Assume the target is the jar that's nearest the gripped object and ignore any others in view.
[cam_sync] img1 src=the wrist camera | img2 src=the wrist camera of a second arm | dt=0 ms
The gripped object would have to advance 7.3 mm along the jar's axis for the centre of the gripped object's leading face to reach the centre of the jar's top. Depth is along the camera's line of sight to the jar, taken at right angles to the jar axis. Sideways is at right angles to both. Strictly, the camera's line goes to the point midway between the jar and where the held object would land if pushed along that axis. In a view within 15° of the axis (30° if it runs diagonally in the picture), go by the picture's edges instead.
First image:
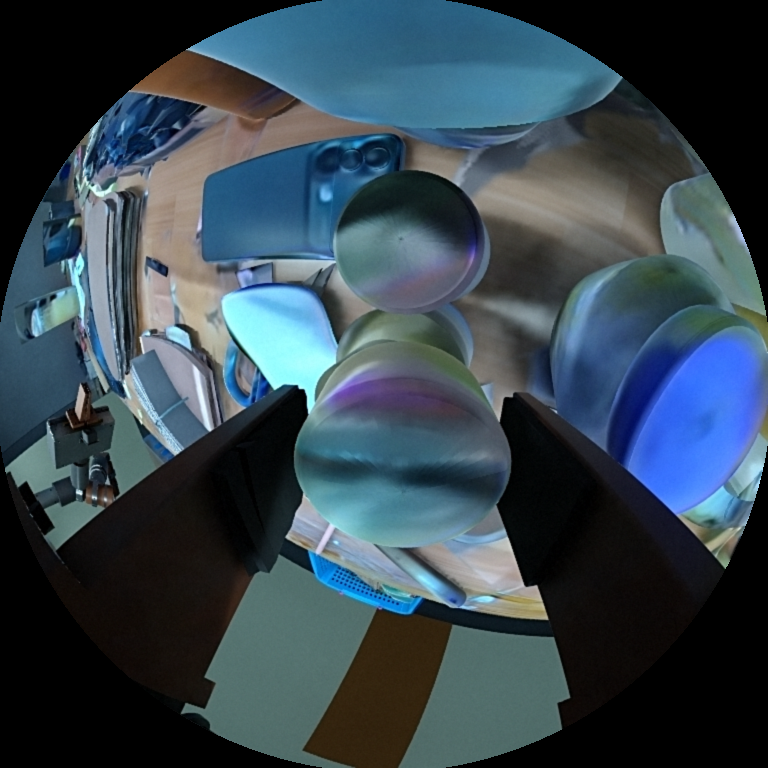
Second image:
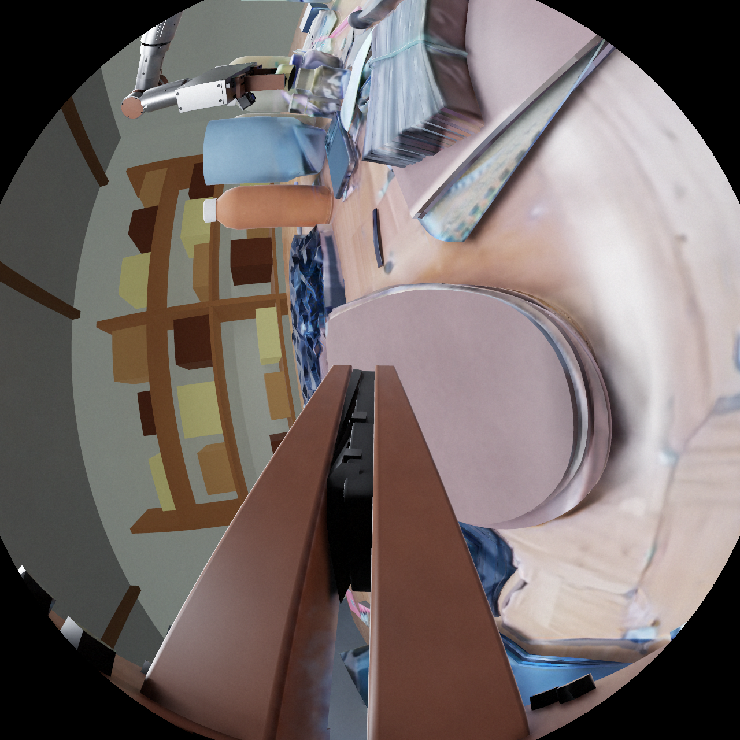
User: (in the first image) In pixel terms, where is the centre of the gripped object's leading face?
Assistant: (403, 429)
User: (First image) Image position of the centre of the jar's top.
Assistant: (367, 416)
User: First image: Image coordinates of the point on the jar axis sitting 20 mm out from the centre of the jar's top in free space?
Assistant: (337, 457)
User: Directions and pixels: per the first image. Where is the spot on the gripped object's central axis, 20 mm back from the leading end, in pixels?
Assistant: (401, 483)
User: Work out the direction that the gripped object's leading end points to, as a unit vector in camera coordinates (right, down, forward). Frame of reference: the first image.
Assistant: [0.08, -0.41, 0.91]
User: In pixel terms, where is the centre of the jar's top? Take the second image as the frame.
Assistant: (297, 78)
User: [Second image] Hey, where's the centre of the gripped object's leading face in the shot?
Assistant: (291, 77)
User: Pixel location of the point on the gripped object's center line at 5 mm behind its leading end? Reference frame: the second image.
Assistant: (288, 77)
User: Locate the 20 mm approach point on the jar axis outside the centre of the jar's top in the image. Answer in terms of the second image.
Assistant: (284, 77)
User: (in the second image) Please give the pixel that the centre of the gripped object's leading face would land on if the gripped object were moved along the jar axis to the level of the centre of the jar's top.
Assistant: (296, 78)
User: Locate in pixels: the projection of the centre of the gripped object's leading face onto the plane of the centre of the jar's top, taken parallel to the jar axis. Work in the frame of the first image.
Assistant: (410, 415)
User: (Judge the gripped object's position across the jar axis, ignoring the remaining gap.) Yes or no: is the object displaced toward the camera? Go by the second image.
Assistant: No
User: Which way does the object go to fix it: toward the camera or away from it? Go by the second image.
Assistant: Toward the camera, 14 mm.
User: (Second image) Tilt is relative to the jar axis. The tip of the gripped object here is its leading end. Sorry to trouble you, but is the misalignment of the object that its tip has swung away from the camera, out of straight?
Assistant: No
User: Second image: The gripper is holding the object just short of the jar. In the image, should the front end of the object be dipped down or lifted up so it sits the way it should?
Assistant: up
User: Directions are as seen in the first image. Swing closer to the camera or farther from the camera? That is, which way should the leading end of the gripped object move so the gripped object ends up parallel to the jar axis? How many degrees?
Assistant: Closer, 9°
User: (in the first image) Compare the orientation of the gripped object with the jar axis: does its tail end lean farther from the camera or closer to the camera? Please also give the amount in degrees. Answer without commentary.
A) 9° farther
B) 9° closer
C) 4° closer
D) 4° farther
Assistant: B
